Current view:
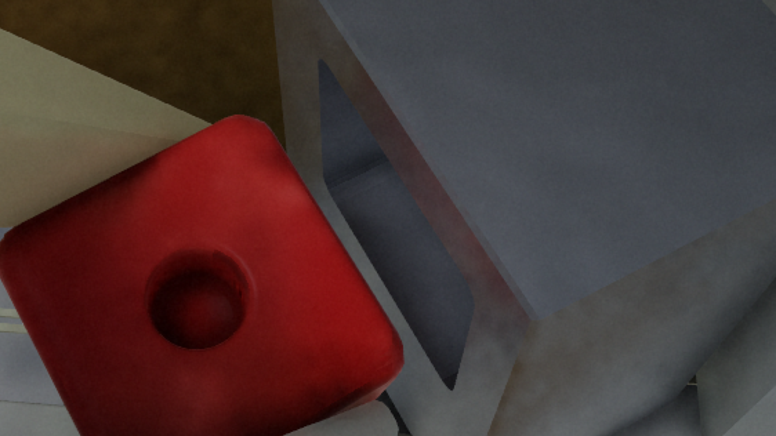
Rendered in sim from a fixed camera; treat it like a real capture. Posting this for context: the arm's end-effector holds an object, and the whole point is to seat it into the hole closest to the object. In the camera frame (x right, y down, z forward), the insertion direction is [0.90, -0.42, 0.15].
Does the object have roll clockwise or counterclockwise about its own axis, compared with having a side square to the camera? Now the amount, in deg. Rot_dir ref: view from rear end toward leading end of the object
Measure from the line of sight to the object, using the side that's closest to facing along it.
10 degrees counterclockwise
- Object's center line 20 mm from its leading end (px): (176, 342)

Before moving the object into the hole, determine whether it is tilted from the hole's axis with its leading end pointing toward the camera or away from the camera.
Away

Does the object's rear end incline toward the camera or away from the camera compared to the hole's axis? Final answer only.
Toward
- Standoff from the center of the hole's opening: 9.6 mm
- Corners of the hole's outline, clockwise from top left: (317, 49), (477, 297), (451, 396), (323, 183)
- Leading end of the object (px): (319, 263)

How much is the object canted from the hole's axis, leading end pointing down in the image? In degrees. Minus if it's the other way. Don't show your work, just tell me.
-3

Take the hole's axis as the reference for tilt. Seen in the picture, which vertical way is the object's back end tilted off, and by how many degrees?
Down, 3°
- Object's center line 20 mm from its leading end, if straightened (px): (172, 335)

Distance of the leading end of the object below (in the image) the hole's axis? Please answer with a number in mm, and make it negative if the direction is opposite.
-0.2
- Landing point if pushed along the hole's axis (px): (387, 229)

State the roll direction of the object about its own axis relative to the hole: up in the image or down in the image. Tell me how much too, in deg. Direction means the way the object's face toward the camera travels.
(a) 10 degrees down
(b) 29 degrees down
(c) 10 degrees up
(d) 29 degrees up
a

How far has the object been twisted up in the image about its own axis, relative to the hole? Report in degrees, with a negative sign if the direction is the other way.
-10
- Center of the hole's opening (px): (387, 231)
